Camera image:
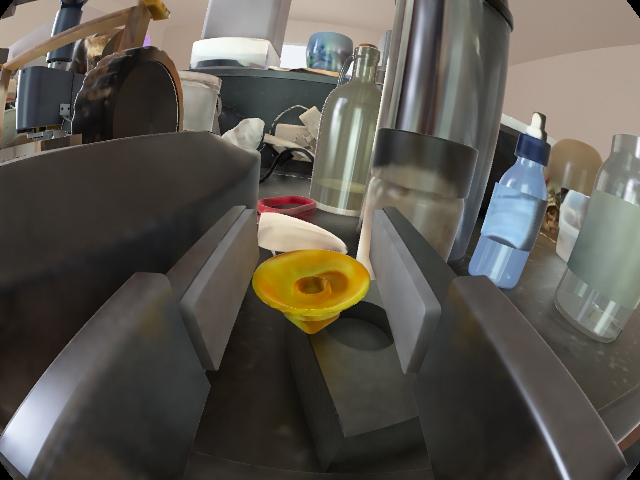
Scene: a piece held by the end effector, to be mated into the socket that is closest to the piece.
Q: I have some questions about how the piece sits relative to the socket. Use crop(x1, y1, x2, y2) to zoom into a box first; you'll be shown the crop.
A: crop(150, 130, 500, 480)
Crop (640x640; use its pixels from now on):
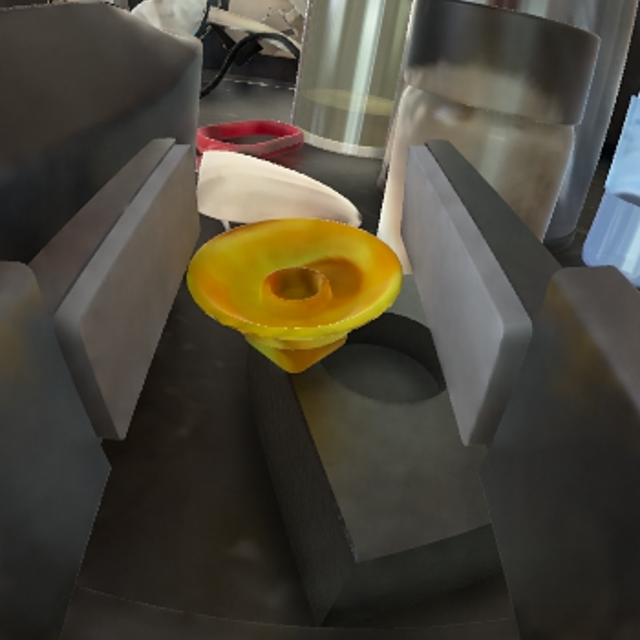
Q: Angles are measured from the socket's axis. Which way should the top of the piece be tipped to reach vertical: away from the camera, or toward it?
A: away
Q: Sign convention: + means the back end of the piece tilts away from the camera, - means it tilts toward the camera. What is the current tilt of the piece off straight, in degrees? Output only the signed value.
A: -3
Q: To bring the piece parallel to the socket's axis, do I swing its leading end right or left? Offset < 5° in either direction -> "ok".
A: left
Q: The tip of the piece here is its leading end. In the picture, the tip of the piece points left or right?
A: right
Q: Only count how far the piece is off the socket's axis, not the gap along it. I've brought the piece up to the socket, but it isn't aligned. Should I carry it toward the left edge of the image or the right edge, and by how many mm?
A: The right edge, 18 mm
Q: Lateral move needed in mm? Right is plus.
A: 18 mm
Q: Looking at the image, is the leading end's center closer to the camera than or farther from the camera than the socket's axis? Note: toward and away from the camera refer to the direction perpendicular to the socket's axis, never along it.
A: closer
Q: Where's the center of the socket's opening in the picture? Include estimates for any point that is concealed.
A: (386, 351)
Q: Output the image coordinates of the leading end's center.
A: (296, 340)
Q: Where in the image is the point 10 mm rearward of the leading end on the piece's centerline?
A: (295, 297)
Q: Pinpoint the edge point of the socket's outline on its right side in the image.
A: (455, 365)
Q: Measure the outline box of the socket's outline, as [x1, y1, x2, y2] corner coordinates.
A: [315, 309, 455, 403]
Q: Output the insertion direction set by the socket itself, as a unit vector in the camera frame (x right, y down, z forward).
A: [-0.14, 0.91, 0.38]
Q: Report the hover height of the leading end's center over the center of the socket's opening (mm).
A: 4
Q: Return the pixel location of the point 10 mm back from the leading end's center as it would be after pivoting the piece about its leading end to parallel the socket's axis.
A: (303, 297)
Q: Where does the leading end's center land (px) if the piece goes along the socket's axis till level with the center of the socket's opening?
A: (293, 354)
